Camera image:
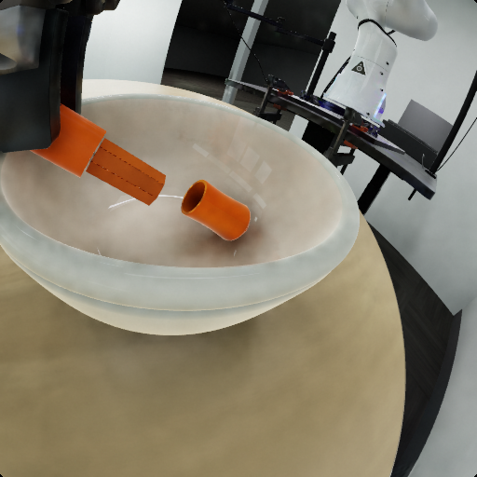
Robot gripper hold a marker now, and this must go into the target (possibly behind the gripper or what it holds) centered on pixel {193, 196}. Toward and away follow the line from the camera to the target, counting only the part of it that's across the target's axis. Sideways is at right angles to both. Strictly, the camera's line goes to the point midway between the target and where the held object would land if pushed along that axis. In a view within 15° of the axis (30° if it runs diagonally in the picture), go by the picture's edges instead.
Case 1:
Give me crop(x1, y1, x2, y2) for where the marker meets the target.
crop(40, 100, 220, 280)
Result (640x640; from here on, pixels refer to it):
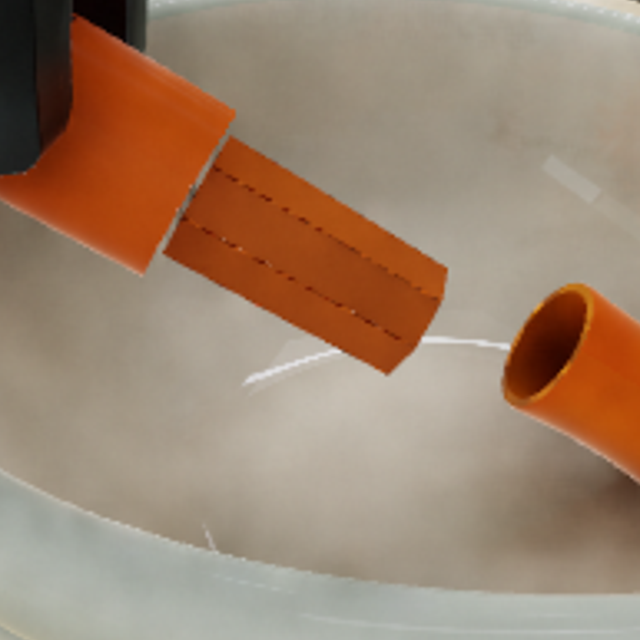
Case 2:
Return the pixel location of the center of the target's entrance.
(545, 343)
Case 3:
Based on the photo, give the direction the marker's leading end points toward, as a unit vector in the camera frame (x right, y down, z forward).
[0.65, 0.37, 0.66]
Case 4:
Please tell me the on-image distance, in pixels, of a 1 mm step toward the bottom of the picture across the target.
8.3
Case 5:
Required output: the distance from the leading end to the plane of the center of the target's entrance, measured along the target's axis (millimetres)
18.1
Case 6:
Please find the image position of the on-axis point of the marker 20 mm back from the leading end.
(248, 226)
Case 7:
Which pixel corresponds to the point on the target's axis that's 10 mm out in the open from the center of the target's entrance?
(479, 304)
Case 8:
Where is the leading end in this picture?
(410, 319)
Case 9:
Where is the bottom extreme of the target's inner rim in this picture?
(513, 397)
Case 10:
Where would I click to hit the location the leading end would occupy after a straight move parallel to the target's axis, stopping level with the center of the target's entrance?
(541, 393)
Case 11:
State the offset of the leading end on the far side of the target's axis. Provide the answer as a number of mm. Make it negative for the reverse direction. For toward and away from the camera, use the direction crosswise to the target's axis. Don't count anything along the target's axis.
-5.7
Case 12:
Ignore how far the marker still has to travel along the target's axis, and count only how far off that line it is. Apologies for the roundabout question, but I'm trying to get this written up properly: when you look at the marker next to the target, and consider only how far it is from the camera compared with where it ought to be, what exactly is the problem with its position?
It's too close to the camera
